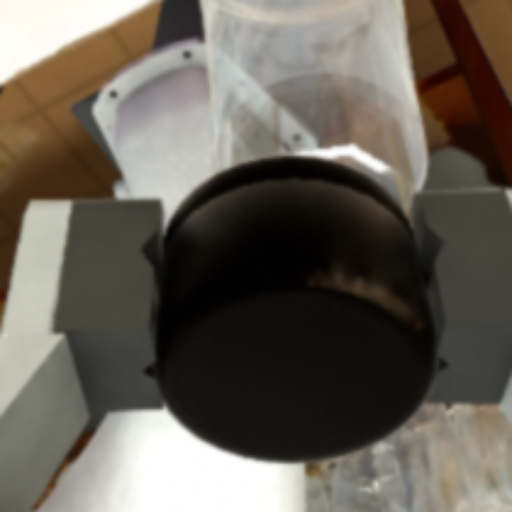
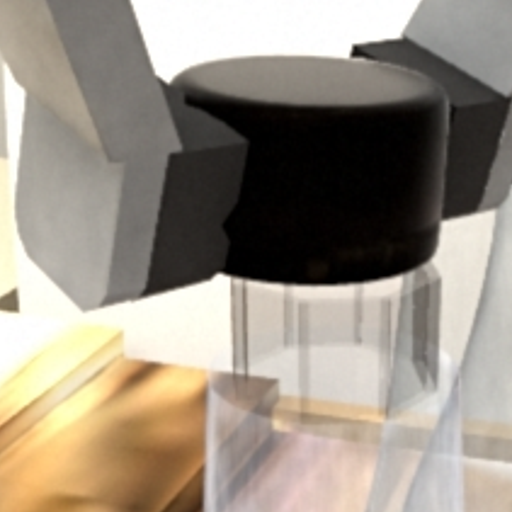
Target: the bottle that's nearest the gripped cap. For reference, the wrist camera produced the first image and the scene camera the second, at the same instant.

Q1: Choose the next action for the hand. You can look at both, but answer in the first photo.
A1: Tilt the gripped cap's tail end 2.8° to the near side, pivoting on its leading end. Shift the gripped cap 0.50 cm right. Then push it straight on.

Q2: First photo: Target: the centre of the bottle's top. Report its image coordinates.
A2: (326, 226)

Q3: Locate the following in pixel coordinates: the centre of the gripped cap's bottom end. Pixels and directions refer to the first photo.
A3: (287, 254)

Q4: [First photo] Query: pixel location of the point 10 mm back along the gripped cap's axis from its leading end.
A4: (292, 319)

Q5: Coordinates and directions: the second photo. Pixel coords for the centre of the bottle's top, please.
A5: (332, 267)

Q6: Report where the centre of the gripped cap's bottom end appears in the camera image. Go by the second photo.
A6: (301, 237)

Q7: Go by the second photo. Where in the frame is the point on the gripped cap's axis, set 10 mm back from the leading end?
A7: (305, 148)

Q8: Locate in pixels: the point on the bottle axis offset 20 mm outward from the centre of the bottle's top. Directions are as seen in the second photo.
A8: (334, 92)

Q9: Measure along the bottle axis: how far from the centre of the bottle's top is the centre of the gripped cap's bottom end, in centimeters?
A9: 0.46 cm

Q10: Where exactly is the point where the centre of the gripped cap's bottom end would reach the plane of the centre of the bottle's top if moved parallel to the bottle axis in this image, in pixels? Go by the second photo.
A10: (301, 277)

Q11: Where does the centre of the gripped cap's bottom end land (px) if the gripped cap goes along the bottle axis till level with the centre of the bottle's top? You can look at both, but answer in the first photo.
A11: (286, 228)

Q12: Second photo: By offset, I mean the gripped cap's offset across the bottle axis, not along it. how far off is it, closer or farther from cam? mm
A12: closer, 3.5 mm
